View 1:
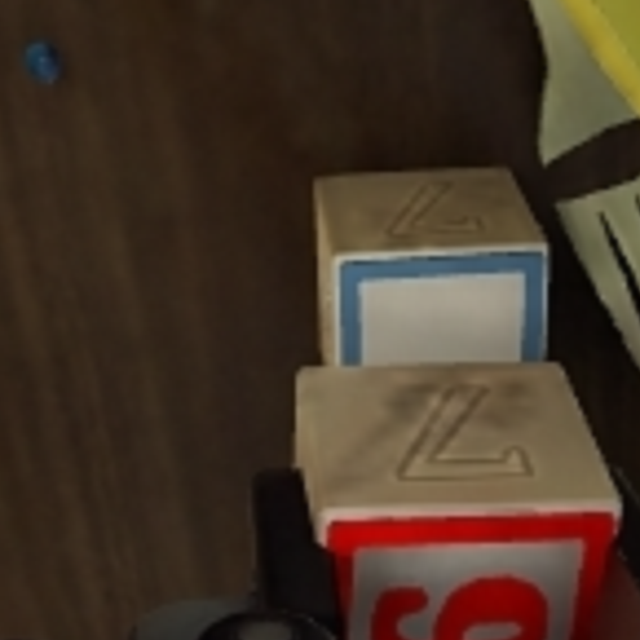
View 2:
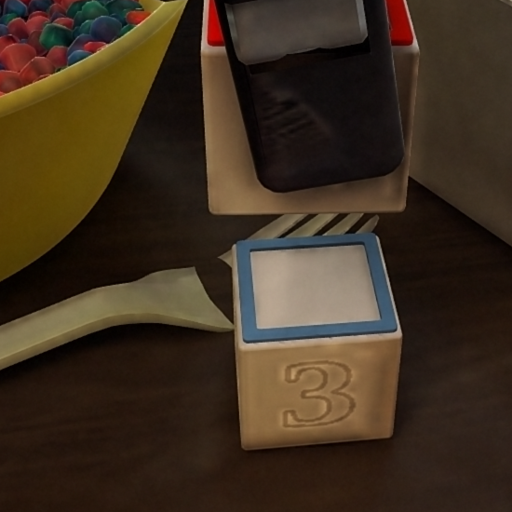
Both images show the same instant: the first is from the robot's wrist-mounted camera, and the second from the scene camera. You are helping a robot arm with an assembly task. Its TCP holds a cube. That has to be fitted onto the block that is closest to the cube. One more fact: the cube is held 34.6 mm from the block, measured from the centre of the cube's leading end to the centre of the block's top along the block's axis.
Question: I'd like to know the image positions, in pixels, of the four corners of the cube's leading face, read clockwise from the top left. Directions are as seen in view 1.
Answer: (294, 362), (560, 358), (533, 572), (288, 580)
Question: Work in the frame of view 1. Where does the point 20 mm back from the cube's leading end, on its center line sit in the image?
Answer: (447, 575)
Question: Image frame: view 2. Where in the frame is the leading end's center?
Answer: (303, 160)
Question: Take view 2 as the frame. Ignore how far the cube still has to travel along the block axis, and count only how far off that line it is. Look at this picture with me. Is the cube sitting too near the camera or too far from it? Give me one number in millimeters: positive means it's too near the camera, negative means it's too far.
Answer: +8.6 mm
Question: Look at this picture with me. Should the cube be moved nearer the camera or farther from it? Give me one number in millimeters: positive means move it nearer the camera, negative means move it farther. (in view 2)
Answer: -8.6 mm
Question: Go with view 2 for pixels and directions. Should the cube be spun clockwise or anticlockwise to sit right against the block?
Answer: anticlockwise
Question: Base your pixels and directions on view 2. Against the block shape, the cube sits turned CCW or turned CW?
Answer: CW
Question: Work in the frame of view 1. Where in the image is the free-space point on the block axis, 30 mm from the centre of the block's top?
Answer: (483, 468)
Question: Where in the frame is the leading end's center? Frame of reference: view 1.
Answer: (421, 473)
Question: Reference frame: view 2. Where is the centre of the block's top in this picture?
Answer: (313, 282)
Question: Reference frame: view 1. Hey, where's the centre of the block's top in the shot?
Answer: (443, 351)
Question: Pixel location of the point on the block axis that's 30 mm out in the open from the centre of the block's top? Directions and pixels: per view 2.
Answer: (315, 153)
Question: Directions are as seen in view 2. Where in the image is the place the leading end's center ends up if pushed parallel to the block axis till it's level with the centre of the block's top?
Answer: (301, 313)
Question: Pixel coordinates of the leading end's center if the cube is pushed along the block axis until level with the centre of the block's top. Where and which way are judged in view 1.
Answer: (383, 336)
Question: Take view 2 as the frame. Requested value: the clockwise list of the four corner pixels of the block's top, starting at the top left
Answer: (234, 239), (375, 231), (400, 329), (242, 340)
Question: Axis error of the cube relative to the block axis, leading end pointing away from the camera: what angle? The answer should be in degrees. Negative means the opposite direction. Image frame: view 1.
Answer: 0
